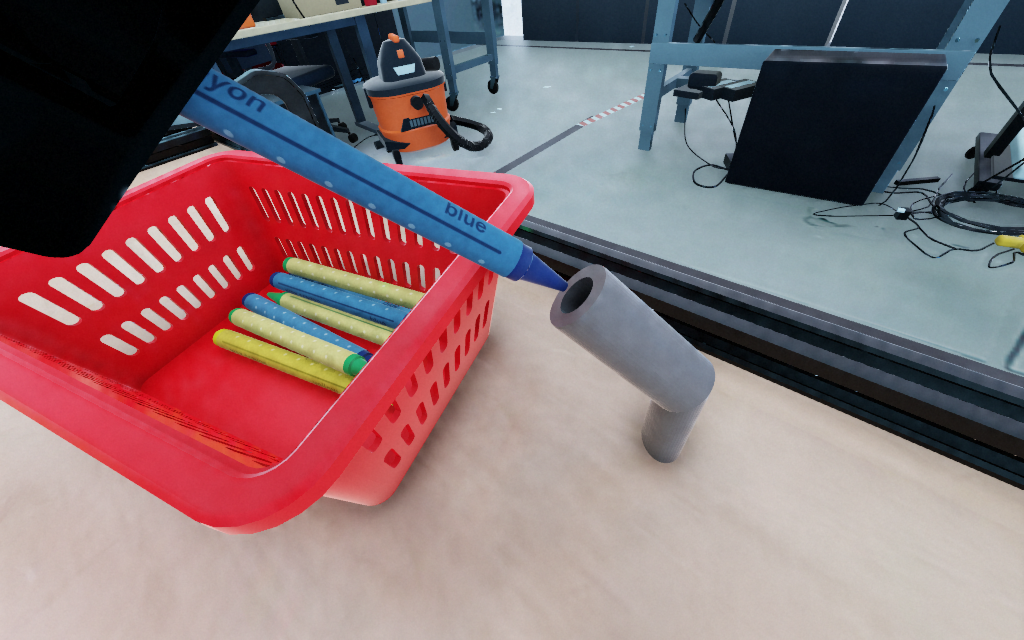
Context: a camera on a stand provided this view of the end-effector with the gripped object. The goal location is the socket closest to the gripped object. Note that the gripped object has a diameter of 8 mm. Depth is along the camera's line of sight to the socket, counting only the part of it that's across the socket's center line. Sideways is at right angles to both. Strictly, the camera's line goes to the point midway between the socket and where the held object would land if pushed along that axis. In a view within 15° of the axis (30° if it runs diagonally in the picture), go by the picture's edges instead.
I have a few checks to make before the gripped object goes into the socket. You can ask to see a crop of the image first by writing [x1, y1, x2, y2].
[420, 160, 640, 380]
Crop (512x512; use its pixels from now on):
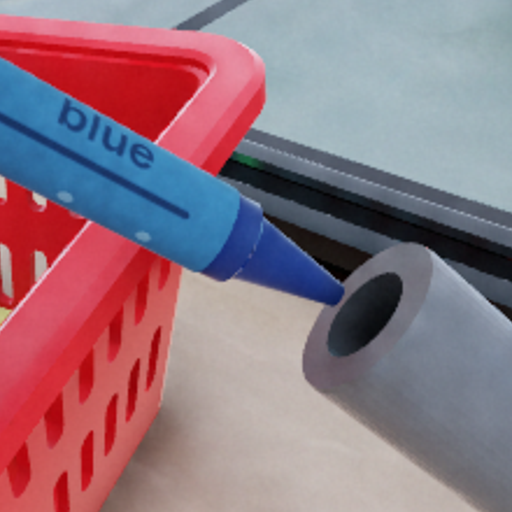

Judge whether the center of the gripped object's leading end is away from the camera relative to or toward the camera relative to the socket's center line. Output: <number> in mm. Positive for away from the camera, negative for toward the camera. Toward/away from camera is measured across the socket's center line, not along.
0.4

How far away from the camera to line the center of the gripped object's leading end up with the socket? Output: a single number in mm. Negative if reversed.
-0.4

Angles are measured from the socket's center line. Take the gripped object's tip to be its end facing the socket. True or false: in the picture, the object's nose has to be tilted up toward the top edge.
False

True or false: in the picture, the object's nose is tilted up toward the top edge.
True

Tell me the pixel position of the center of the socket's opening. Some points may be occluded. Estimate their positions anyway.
(363, 314)

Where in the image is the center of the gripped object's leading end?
(340, 297)

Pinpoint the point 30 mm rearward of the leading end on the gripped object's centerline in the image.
(43, 140)

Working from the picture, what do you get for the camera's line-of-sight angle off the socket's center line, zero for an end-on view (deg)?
63°

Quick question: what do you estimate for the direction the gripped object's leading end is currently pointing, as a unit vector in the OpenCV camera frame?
[0.84, 0.38, 0.40]

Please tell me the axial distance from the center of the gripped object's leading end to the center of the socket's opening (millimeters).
2.8 mm

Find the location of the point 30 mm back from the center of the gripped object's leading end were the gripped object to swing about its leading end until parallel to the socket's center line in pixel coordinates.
(76, 81)

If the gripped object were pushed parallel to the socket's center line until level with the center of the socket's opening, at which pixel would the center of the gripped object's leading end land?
(361, 314)

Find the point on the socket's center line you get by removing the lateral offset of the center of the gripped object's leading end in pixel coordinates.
(342, 297)

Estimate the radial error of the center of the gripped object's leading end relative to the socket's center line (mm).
0.4 mm
